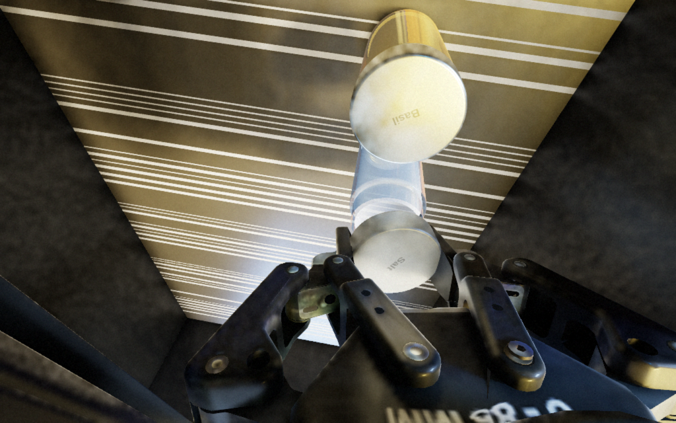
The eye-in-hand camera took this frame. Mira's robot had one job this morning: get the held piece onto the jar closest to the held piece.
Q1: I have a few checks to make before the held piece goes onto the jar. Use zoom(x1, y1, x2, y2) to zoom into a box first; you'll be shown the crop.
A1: zoom(340, 170, 480, 310)
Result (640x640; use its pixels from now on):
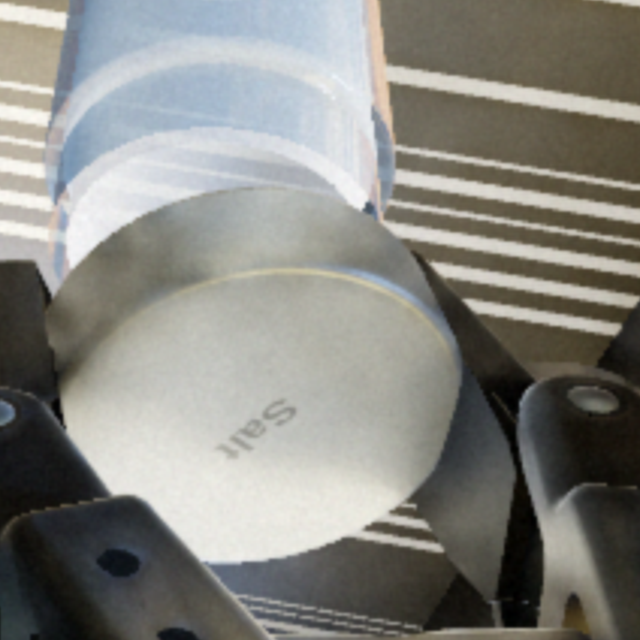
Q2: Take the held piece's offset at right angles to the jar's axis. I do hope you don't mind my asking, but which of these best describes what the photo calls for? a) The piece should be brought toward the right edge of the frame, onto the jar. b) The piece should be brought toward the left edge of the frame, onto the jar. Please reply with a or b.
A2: b
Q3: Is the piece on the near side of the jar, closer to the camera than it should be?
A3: No
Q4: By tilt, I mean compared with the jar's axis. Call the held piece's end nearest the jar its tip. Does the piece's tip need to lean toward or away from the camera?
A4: It needs to lean toward the camera.
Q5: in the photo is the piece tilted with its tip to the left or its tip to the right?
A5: left
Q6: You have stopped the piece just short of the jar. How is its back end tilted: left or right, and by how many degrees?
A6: Right, 11°
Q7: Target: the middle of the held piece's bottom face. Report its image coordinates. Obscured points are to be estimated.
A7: (232, 345)
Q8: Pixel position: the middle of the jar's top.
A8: (215, 187)
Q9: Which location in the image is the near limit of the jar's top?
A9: (217, 52)
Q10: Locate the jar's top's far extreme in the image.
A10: (213, 301)
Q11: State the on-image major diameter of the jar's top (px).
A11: 343 px
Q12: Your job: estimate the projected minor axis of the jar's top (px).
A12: 247 px
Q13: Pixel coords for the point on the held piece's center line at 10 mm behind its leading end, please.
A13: (250, 407)
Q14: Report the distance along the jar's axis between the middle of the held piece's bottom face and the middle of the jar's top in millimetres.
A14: 23 mm
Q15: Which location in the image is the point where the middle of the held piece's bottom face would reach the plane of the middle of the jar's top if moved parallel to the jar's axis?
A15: (234, 206)
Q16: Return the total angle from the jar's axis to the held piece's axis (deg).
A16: 14°
